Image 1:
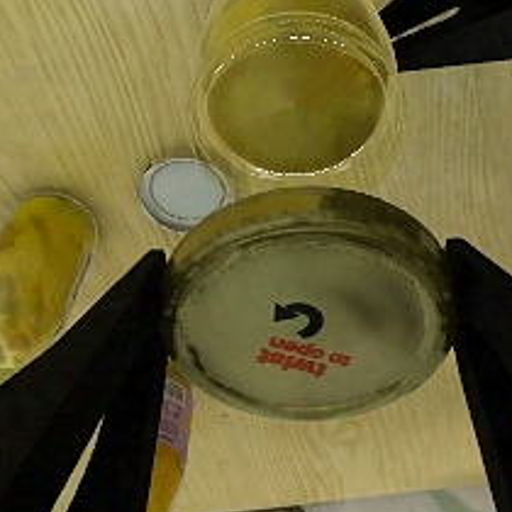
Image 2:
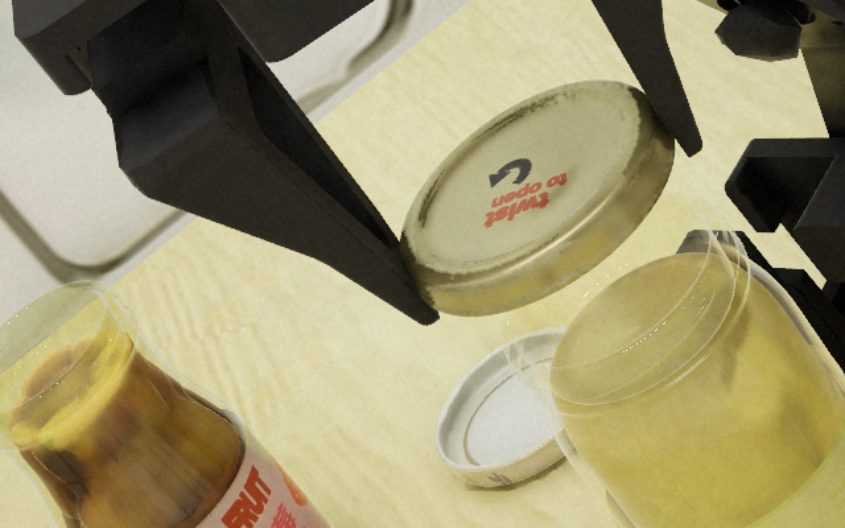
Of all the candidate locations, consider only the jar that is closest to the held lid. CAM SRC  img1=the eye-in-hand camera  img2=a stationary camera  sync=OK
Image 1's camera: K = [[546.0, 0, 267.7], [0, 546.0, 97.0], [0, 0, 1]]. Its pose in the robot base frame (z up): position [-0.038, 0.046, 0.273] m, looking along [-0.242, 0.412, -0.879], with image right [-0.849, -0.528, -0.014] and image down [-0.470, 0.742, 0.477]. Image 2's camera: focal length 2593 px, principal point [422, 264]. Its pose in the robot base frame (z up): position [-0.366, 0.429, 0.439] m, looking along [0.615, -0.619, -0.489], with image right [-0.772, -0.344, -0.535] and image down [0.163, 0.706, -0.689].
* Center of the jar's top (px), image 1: [297, 135]
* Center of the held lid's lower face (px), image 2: [544, 209]
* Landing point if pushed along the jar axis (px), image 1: [300, 196]
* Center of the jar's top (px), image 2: [607, 279]
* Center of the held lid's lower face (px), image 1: [306, 299]
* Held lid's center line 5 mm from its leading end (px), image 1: [307, 320]
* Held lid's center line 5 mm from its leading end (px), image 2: [530, 190]
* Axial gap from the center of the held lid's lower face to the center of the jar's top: 32 mm
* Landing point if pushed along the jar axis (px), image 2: [628, 324]

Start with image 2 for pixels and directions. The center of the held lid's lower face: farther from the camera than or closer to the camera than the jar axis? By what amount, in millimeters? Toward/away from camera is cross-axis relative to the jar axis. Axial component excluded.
18 mm closer
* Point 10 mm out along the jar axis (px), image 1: [298, 160]
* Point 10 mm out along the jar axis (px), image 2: [581, 244]
